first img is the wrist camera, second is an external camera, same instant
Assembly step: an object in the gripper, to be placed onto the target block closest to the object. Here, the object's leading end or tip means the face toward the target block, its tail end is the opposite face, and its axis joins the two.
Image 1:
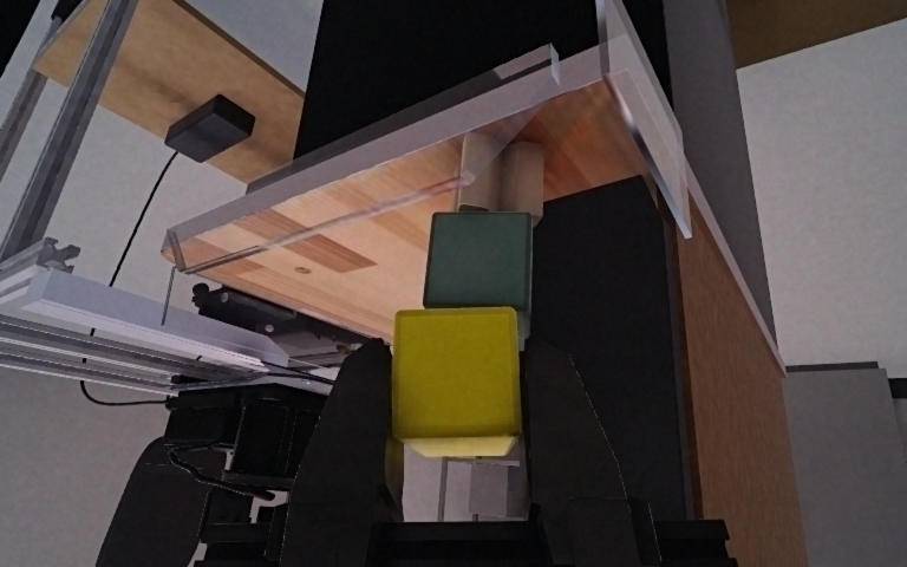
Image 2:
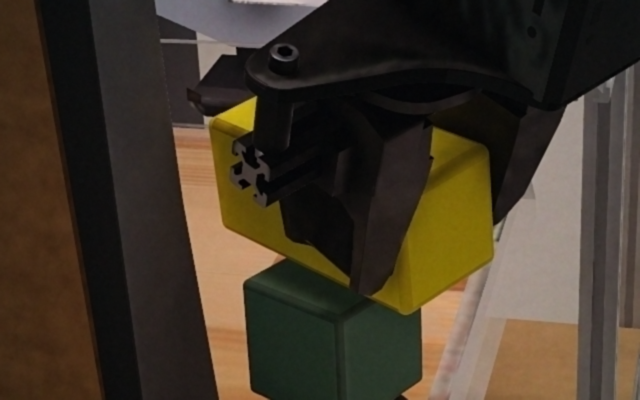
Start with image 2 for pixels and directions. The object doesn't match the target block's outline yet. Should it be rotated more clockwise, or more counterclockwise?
It should be rotated more counterclockwise.
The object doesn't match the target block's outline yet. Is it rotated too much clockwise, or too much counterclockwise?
It's rotated too much clockwise.
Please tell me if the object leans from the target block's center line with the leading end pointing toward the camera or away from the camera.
Away
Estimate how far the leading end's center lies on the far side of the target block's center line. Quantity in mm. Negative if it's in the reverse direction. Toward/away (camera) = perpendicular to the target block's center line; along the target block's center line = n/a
+2
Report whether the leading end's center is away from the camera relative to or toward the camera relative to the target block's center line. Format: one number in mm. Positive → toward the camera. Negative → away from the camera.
-2
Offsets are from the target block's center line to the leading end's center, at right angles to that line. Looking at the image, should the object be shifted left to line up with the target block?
Yes
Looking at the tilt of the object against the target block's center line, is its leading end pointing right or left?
Right
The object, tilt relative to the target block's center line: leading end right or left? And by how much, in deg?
Right, 3°
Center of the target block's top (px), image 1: (479, 324)
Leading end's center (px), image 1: (459, 341)
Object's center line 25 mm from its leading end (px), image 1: (461, 432)
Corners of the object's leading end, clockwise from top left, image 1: (393, 307), (516, 303), (505, 365), (422, 367)
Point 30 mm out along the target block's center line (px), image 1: (472, 430)
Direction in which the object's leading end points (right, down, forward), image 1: [-0.01, -0.92, 0.38]
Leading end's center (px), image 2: (354, 245)
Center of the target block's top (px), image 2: (331, 274)
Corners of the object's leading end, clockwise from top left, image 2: (220, 229), (309, 180), (497, 262), (407, 320)
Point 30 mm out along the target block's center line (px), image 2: (325, 152)
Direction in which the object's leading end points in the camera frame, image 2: [0.10, 0.86, 0.49]
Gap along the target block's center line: 6 mm
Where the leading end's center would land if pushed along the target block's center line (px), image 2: (355, 269)
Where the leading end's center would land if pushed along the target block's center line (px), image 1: (461, 321)
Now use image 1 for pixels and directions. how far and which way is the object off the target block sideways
5 mm left
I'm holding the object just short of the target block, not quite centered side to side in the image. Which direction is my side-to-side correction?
Rightward.
